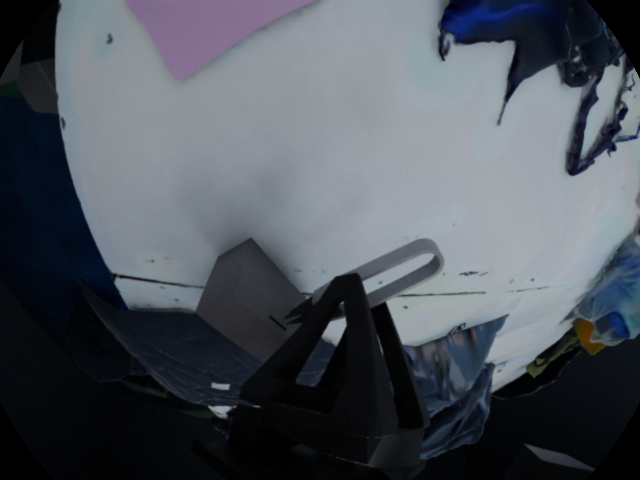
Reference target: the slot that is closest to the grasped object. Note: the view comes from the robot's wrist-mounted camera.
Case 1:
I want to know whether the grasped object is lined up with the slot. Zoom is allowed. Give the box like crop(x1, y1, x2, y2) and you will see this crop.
crop(240, 260, 340, 360)
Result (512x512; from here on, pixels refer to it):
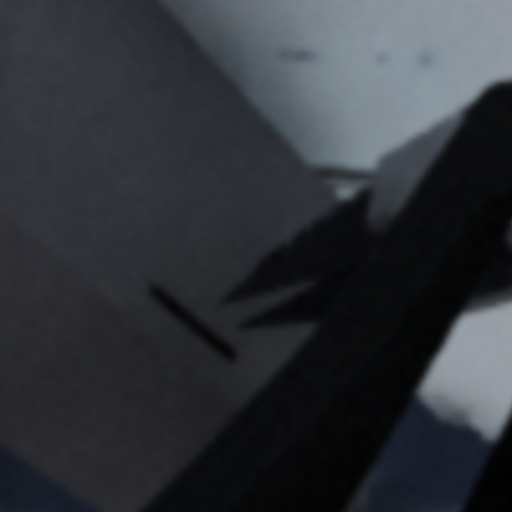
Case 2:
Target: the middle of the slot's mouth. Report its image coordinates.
[194, 324]
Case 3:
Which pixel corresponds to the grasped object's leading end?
[224, 317]
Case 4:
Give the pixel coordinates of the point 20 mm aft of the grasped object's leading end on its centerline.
[345, 270]
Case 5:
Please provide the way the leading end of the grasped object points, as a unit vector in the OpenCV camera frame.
[-0.81, 0.45, 0.38]
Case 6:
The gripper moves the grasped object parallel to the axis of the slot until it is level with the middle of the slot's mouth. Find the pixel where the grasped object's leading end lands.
[194, 328]
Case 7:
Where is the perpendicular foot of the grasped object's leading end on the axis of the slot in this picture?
[224, 313]
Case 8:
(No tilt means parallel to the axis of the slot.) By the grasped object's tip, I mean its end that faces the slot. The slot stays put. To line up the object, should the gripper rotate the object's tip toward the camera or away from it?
Rotate the tip 9° toward the camera.
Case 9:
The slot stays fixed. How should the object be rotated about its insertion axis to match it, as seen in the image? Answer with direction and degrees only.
counterclockwise 11 degrees
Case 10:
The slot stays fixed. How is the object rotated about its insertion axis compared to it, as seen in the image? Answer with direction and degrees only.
clockwise 11 degrees
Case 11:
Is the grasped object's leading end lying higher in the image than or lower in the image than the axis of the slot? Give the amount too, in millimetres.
Lower, 0.5 mm
